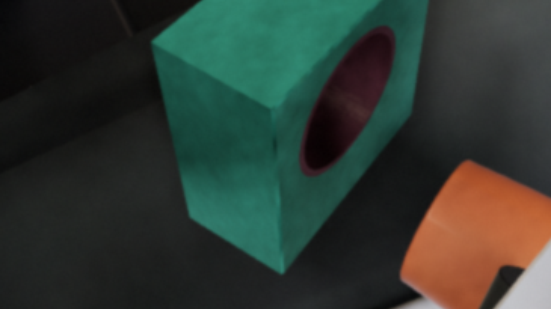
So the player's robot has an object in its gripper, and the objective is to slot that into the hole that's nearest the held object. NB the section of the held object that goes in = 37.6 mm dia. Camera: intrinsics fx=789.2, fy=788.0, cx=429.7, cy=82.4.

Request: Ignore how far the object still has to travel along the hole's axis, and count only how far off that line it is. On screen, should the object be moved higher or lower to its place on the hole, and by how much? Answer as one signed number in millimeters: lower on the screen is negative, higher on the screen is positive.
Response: +15.5 mm
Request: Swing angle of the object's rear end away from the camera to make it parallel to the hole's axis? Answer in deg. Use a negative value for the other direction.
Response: -1
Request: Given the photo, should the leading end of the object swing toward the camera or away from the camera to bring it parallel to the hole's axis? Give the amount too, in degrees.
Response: Away, 1°
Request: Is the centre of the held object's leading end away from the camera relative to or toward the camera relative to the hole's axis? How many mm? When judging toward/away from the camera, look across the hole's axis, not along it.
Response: Away, 6.9 mm
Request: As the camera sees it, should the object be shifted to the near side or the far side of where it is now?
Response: the near side
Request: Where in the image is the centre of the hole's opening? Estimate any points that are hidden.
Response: (350, 102)
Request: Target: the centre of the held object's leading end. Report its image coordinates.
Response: (435, 218)
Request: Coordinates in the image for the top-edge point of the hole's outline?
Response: (387, 35)
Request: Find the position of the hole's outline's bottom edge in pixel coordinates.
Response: (311, 170)
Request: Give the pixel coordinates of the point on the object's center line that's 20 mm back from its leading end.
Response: (505, 259)
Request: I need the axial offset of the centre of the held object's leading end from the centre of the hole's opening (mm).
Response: 32.5 mm
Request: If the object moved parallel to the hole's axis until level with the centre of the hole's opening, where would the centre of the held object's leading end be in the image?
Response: (328, 158)
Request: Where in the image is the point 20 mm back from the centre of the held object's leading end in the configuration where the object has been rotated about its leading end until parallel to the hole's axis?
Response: (505, 258)
